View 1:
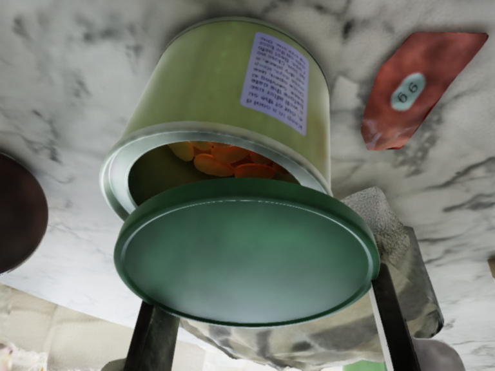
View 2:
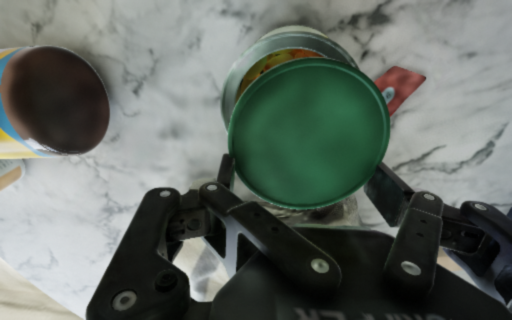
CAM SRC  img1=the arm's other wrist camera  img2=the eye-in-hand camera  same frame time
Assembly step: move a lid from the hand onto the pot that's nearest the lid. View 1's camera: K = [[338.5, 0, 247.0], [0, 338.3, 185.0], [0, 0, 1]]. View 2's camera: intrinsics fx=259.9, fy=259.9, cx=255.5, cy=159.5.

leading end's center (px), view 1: (246, 264)
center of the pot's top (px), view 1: (215, 214)
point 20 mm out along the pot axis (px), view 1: (204, 264)
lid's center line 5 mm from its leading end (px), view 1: (246, 276)
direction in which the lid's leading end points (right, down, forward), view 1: [0.02, -0.72, 0.69]
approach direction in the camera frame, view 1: [0.12, -0.79, 0.60]
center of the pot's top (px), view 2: (289, 111)
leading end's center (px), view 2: (306, 140)
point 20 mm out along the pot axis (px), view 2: (289, 124)
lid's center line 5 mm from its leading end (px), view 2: (308, 143)
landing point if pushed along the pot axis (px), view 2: (305, 129)
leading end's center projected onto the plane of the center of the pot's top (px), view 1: (251, 227)

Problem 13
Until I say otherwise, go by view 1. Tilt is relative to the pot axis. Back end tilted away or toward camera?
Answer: toward

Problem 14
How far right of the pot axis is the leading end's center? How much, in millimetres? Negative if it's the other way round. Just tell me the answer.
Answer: +14.4

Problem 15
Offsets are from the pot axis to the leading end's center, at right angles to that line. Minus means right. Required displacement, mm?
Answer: 14.4 mm

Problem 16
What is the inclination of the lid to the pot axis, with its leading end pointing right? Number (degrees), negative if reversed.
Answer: -5.1

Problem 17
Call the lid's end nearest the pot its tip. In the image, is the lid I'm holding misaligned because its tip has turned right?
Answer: No

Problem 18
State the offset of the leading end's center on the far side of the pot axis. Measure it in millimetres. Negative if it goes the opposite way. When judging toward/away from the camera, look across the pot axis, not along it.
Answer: +5.3

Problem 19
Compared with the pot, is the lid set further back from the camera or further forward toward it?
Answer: Further back

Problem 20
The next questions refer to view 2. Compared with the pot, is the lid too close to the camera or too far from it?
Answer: Too far

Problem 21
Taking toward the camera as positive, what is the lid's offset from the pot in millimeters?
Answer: -12.6 mm
